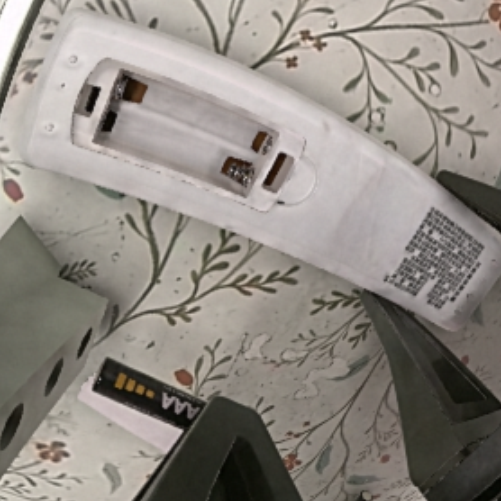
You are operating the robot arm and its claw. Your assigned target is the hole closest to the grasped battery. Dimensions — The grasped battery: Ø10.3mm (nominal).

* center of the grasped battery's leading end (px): [97, 372]
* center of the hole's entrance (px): [54, 377]
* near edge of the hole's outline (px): [49, 375]
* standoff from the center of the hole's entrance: 1.0 cm
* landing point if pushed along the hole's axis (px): [63, 356]
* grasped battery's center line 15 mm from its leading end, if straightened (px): [148, 395]

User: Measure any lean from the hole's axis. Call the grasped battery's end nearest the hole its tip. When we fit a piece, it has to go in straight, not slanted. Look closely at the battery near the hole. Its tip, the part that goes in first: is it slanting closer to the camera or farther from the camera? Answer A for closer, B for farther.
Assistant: A

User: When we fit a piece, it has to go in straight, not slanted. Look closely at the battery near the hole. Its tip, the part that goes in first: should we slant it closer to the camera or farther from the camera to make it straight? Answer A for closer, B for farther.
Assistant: B

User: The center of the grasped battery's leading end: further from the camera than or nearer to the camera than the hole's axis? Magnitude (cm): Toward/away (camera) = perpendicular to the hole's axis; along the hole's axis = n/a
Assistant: Can't tell exactly from this view: somewhere between 0.2 cm nearer and 0.8 cm further. I'd look again from closer, or from another side.
